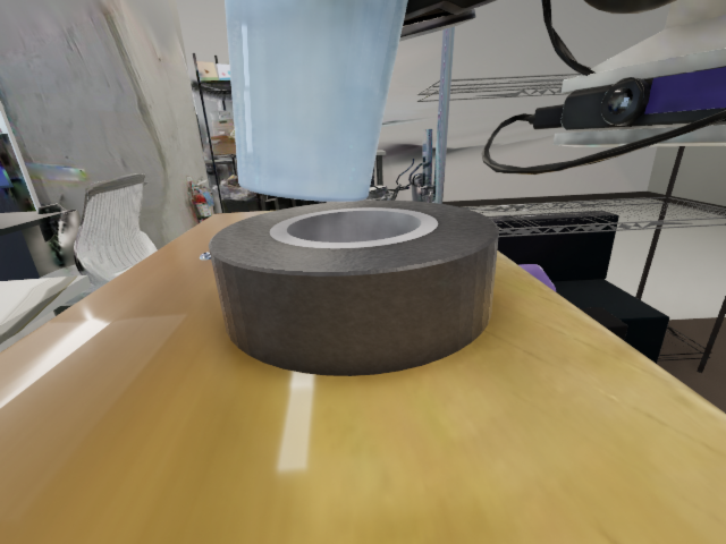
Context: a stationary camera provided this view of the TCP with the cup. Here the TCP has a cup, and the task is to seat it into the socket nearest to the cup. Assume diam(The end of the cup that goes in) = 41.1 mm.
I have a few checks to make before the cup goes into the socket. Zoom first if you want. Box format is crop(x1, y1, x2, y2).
crop(150, 0, 520, 370)
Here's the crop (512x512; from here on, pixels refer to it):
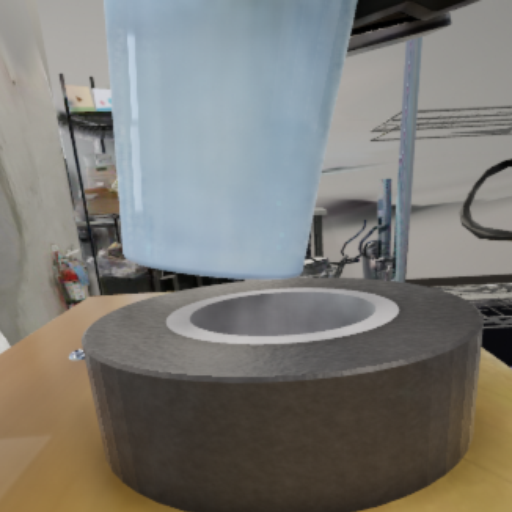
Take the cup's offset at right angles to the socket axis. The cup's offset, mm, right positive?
-14 mm
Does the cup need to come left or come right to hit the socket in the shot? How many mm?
Right, 14 mm
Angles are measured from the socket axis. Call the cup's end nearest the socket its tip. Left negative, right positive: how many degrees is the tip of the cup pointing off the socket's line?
-9.3°
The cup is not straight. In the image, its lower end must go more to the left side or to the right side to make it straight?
right
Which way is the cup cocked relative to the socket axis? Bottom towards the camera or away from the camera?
towards
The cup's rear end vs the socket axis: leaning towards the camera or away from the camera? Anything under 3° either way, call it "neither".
neither
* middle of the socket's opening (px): (282, 310)
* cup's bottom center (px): (215, 265)
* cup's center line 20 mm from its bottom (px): (221, 167)
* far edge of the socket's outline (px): (276, 292)
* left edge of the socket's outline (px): (190, 316)
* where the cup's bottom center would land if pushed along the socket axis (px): (220, 314)
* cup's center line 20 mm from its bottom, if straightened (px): (205, 166)
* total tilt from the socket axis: 9.5°
